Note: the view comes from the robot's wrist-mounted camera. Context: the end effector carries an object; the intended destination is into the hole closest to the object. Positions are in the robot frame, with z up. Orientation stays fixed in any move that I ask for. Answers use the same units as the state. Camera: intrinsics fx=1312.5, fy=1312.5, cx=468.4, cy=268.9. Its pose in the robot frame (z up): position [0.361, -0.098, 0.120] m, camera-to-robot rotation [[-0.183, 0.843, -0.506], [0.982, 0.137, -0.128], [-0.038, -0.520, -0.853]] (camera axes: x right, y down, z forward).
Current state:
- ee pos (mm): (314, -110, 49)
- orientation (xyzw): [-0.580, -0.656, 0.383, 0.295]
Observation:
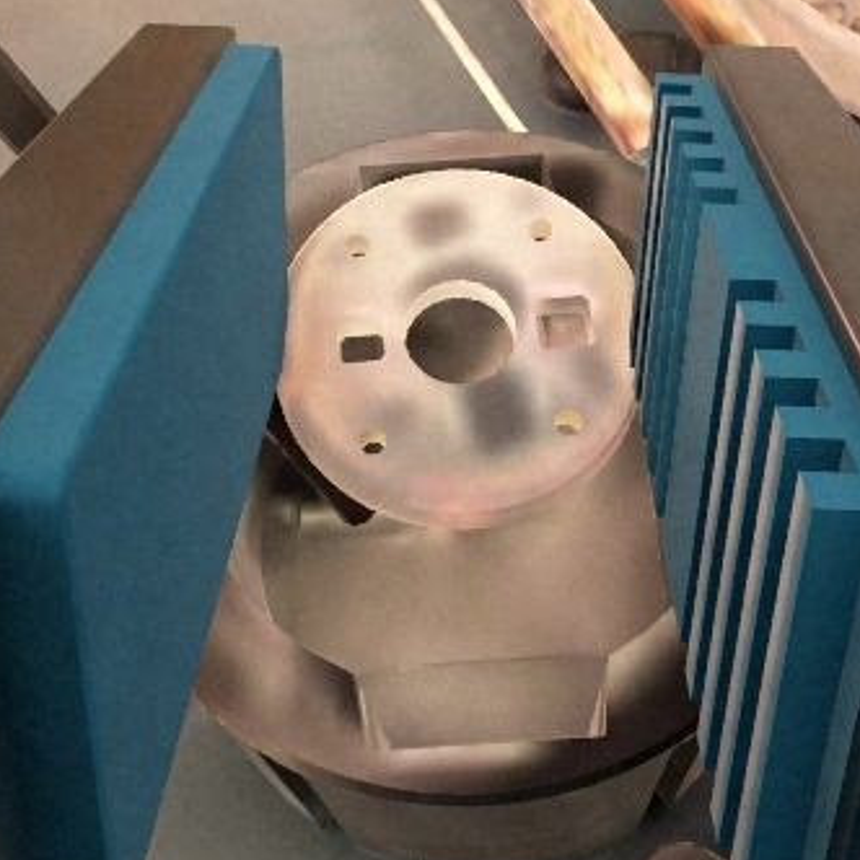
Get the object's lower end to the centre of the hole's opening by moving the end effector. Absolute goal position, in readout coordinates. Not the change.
(318, -109, 47)

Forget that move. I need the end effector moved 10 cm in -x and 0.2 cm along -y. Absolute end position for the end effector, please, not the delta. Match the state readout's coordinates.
(214, -112, 49)

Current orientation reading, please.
[-0.580, -0.656, 0.383, 0.295]
